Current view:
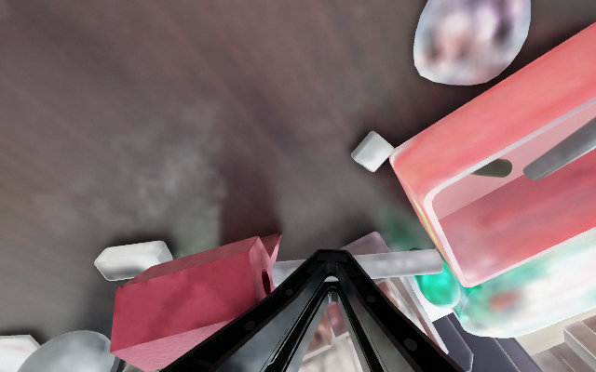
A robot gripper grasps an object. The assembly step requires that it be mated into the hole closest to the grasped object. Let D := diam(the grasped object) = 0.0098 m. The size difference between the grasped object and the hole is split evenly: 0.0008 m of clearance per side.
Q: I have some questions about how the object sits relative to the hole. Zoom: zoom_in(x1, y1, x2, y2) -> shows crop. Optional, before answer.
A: zoom_in(230, 220, 330, 320)
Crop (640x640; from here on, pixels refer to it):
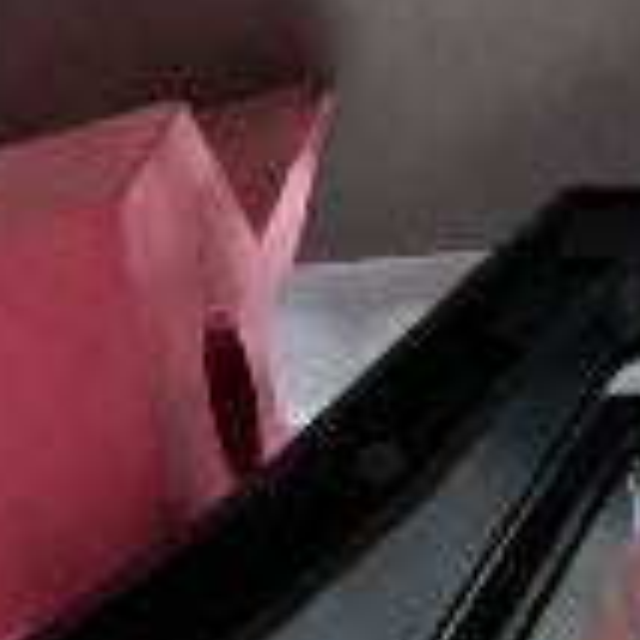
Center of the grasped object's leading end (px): [279, 345]
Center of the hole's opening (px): [233, 396]
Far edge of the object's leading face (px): [290, 342]
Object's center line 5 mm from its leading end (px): [352, 339]
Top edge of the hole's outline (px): [215, 305]
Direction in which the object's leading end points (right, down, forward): [-1.00, 0.09, 0.03]
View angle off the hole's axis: 74.6°
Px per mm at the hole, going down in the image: 16.4
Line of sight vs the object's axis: 80.9°
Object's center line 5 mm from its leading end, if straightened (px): [349, 325]
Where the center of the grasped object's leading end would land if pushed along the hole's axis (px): [239, 356]
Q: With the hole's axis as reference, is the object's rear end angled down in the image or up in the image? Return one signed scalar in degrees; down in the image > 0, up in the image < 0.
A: 10.3
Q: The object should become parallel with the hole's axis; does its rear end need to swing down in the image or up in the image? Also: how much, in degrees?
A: Up, 10.3°
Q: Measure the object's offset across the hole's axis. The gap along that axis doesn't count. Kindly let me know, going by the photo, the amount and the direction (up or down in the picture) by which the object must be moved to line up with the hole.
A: Down, 2.3 mm
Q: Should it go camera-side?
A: Yes.
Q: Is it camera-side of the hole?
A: No.
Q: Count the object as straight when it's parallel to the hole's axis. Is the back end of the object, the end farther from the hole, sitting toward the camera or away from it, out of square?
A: Away from it
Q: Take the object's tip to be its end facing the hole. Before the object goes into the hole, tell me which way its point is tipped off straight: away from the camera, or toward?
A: Toward
